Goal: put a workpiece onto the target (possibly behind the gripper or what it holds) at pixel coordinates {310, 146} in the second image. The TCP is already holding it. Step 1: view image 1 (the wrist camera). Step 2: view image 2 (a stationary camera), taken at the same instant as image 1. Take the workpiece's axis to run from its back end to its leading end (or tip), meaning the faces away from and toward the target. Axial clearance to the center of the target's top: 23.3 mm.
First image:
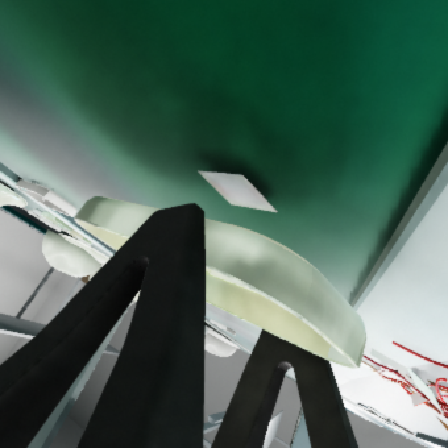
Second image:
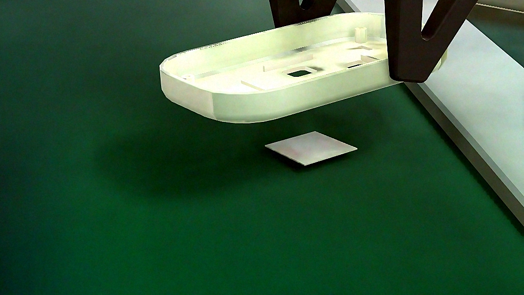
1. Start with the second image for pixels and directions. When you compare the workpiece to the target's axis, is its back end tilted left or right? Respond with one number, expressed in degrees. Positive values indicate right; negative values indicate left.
-1

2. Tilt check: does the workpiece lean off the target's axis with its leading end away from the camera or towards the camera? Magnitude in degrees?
Towards, 1°

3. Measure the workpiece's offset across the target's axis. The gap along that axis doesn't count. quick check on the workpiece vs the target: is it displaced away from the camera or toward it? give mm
away from the camera, 3 mm
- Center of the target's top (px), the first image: (236, 191)
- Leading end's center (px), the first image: (204, 248)
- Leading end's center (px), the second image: (307, 79)
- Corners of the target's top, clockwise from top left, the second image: (264, 145), (315, 129), (356, 148), (304, 165)
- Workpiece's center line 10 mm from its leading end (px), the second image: (306, 51)
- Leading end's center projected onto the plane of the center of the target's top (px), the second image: (308, 143)
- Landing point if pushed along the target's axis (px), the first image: (235, 187)

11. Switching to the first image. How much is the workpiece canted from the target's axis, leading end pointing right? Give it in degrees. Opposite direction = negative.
1

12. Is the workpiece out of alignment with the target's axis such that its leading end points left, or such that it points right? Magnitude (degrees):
Right, 1°
